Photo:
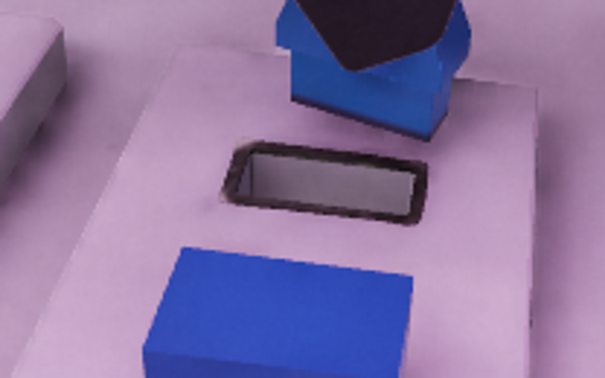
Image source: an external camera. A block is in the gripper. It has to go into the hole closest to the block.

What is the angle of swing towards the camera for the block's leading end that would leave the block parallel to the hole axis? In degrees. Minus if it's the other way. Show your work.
If it were straight, the block would be seen about 52° from end-on
It's seen about 53° from end-on
Its back end leans 53 - 52 = 1° away from the camera, so its leading end points towards the camera
Answer: -1
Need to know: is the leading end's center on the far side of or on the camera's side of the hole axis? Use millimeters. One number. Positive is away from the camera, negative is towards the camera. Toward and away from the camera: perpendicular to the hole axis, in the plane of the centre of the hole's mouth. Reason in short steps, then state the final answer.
Leading end at (369, 108), hole at (327, 181)
Gap along the axis ≈ 3.8 mm
Pushed straight in, it lands at (367, 131)
Its miss has a component of 51.0 px away from the camera
Scale that way ≈ 5.26 px/mm
Offset = 51.0 / 5.26 = 9.7 mm
Answer: 9.7
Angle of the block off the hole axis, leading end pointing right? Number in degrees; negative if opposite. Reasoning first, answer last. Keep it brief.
Leading end at (369, 108)
10 mm back along its center line: (373, 41)
If it were straight, that would be at (374, 42)
The difference has a component of 0.4 px left
At about 8.35 px/mm, that's 0.4 / 8.35 = 0.0 mm
Its back end leans asin(0.0 / 10) = 0° that way
Answer: 0
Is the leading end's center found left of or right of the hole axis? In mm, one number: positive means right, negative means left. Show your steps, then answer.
Leading end at (369, 108), hole at (327, 181)
Gap along the axis ≈ 3.8 mm
Pushed straight in, it lands at (367, 131)
Its miss has a component of 37.0 px right
Scale that way ≈ 8.16 px/mm
Offset = 37.0 / 8.16 = 4.5 mm
Answer: 4.5
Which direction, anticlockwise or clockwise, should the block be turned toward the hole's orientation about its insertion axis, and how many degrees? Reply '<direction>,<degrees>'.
anticlockwise,16
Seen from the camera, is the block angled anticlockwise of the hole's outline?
No
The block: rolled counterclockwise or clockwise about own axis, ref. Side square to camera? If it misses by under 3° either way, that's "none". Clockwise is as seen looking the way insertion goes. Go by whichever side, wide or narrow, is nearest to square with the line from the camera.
clockwise
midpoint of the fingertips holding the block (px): (404, 29)
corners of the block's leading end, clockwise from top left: (313, 74), (447, 114), (428, 143), (290, 101)
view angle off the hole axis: 48°
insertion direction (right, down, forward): [-0.12, 0.81, 0.57]
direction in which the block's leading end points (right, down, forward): [-0.11, 0.83, 0.55]
